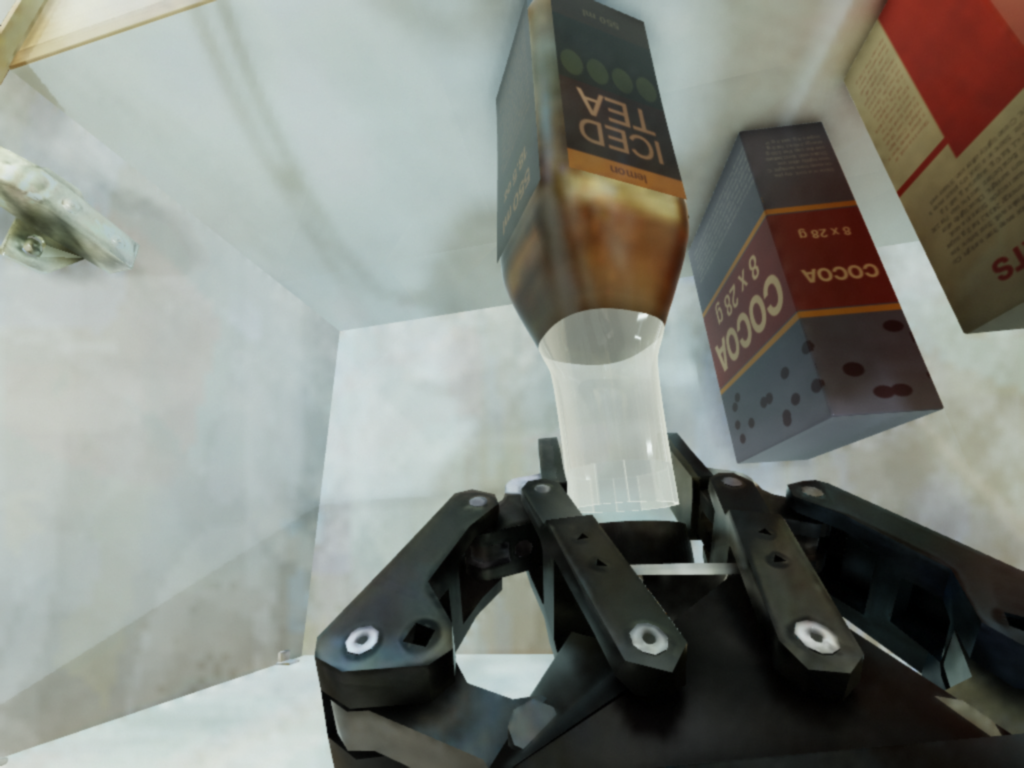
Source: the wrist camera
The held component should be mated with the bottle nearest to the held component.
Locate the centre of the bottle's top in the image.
(622, 507)
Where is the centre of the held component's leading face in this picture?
(622, 529)
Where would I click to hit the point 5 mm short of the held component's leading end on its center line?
(624, 545)
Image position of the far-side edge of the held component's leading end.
(623, 535)
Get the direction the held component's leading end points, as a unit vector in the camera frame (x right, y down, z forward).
[-0.02, -0.90, 0.43]
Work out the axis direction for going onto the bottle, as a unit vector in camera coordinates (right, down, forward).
[-0.04, -0.93, 0.36]
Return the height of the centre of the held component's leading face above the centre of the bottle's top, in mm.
6.4
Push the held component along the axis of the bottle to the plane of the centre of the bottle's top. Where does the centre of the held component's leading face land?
(619, 509)
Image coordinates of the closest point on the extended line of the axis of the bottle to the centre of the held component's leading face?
(625, 528)
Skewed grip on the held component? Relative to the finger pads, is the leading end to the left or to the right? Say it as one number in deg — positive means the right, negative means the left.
0
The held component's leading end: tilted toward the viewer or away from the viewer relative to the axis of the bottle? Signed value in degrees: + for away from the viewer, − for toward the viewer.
4
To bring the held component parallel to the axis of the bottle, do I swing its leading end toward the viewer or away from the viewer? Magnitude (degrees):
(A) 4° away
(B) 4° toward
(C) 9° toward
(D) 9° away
B
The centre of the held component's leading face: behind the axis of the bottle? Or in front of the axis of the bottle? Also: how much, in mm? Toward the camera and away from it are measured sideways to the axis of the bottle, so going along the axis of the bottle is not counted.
Can't tell exactly from this view: somewhere between 4.0 mm behind and 20.0 mm behind. I'd look again from closer, or from another side.
